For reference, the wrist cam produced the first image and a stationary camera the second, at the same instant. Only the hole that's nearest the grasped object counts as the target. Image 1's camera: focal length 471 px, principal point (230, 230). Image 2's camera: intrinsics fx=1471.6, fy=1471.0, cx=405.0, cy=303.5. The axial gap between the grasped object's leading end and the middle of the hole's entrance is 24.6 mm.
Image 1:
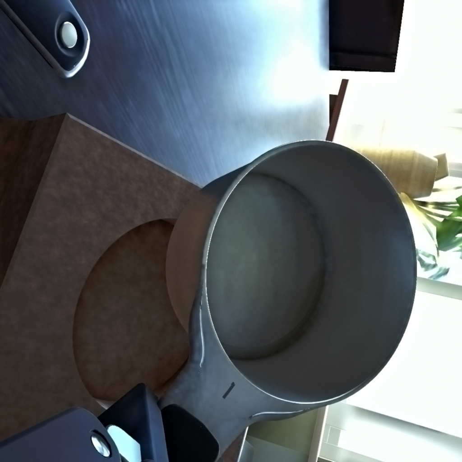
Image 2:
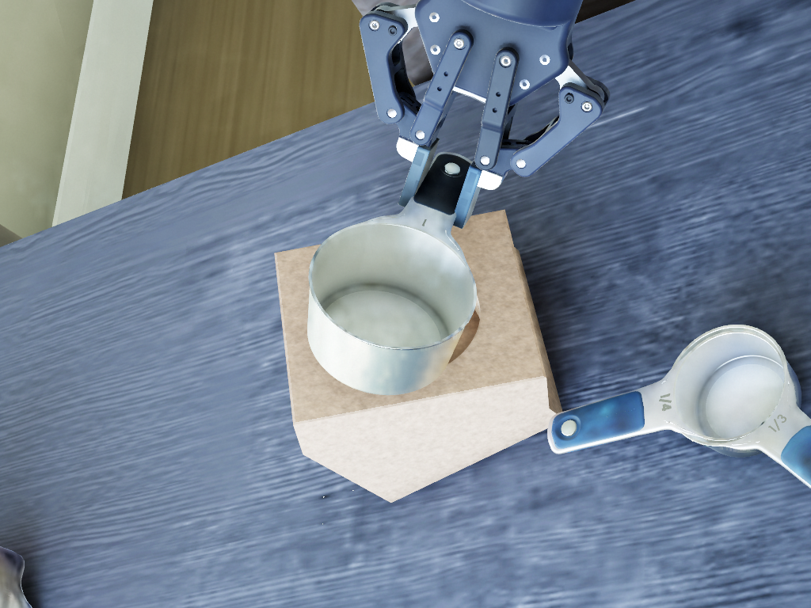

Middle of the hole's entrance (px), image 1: (167, 318)
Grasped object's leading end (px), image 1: (254, 265)
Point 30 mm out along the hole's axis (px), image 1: (215, 334)
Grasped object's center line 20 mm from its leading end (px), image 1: (281, 268)
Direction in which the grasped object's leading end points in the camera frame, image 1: [-0.46, 0.01, 0.89]
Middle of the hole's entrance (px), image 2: (406, 316)
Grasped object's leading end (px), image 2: (379, 338)
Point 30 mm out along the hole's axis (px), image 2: (399, 283)
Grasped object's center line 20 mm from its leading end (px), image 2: (385, 314)
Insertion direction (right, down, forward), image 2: [0.12, 0.61, 0.78]
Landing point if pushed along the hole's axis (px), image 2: (385, 365)
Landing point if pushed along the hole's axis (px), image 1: (214, 258)
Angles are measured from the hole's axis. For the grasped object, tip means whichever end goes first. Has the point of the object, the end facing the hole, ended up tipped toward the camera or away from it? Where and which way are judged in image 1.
Away from it
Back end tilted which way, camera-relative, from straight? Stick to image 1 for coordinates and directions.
Toward the camera.
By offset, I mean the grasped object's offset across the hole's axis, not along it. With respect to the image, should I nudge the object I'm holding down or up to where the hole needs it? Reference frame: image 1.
down
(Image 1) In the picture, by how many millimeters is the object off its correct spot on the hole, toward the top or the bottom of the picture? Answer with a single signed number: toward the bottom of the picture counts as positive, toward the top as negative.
-30 mm
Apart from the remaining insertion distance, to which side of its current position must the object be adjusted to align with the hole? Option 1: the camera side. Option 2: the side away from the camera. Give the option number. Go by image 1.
1
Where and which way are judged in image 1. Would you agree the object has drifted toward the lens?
No
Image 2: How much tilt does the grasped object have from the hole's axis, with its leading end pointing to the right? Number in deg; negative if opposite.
-17
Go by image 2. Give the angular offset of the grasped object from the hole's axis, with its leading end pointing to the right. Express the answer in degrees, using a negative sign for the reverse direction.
-17
